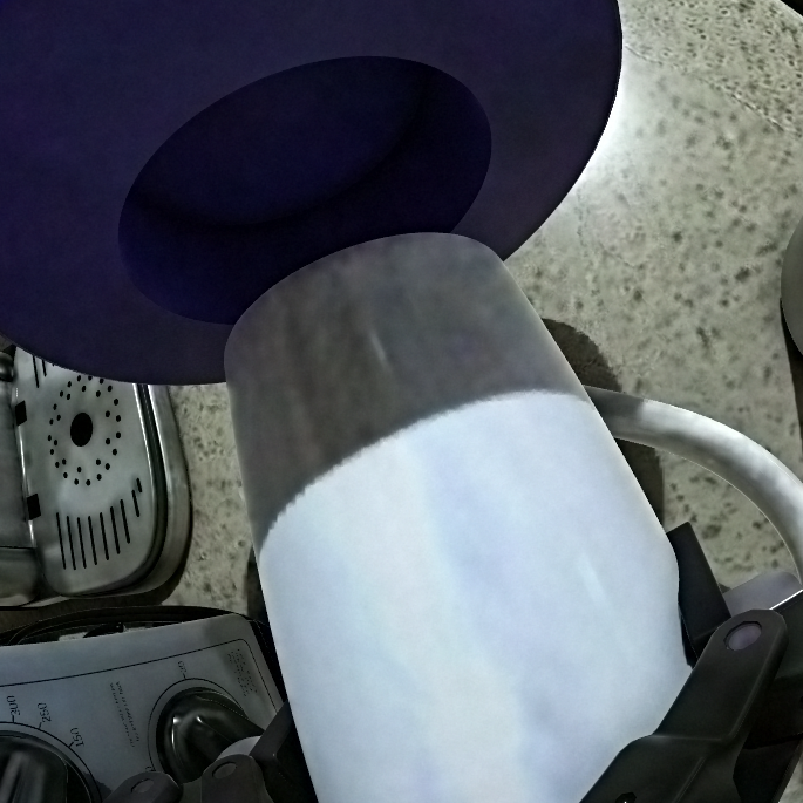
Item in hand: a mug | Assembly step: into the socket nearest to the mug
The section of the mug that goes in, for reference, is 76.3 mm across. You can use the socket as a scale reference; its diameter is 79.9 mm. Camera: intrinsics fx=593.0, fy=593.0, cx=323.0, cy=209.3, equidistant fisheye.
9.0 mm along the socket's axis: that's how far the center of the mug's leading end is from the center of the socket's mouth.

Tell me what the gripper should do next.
Tilt the mug's tail end 2° to the right and 3° away from the viewer, pivoting on its leading end. Shift the mug 34.9 mm toward the viewer. Then push it straight in.
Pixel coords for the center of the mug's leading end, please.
(365, 319)
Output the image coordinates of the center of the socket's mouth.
(316, 219)
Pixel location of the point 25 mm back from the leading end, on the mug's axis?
(399, 410)
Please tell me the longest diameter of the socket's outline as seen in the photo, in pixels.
393
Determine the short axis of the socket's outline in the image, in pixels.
239
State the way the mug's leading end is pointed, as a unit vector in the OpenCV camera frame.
[-0.28, -0.74, 0.62]
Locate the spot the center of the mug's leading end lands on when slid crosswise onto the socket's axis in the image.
(331, 254)
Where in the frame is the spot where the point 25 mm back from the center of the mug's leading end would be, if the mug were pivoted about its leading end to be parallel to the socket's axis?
(404, 409)
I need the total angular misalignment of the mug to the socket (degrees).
4
